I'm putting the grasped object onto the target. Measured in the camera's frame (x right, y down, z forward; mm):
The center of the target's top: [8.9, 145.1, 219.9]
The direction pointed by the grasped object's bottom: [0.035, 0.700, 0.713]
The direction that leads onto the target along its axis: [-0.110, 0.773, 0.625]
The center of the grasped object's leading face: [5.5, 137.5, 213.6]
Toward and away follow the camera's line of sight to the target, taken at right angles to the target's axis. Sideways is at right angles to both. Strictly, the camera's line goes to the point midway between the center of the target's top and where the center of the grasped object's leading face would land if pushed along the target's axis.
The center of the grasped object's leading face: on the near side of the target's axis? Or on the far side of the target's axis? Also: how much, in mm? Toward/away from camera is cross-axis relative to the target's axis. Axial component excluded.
2 mm to the near side
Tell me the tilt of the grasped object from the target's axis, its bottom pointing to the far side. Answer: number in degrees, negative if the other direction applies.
+9
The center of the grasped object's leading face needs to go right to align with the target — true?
yes
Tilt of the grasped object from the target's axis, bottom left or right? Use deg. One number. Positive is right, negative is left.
+5
